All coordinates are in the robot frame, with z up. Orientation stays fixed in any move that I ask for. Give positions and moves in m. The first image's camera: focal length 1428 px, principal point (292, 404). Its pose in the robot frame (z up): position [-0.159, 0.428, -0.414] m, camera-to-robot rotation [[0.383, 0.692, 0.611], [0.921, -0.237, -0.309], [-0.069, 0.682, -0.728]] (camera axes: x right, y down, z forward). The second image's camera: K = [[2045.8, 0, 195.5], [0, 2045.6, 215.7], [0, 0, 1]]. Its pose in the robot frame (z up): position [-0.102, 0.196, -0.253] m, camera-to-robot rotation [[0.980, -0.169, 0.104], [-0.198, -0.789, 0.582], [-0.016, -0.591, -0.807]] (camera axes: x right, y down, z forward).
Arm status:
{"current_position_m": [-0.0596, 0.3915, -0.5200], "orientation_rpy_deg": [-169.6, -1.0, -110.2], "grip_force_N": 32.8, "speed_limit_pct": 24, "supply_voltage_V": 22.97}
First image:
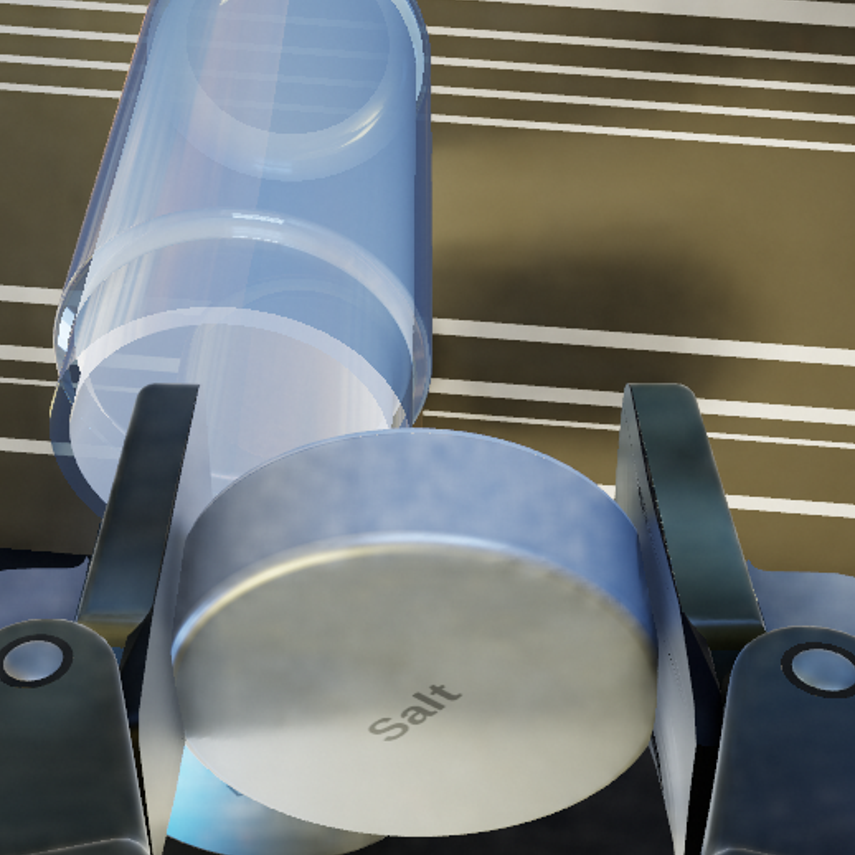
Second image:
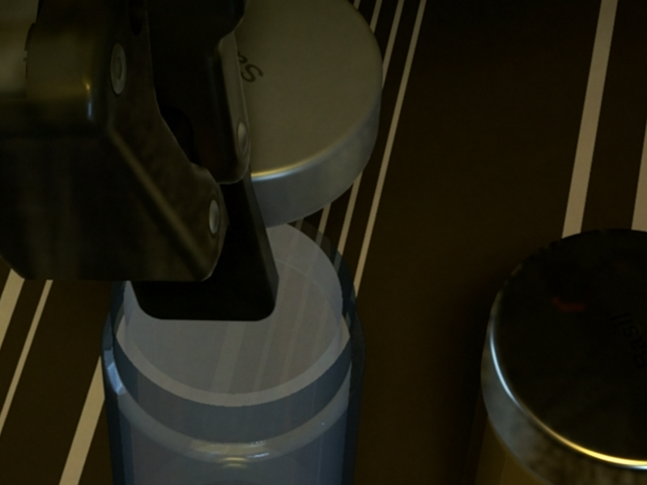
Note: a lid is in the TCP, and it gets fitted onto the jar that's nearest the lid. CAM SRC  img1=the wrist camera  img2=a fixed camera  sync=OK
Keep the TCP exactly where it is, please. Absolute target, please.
[-0.0596, 0.3915, -0.5200]
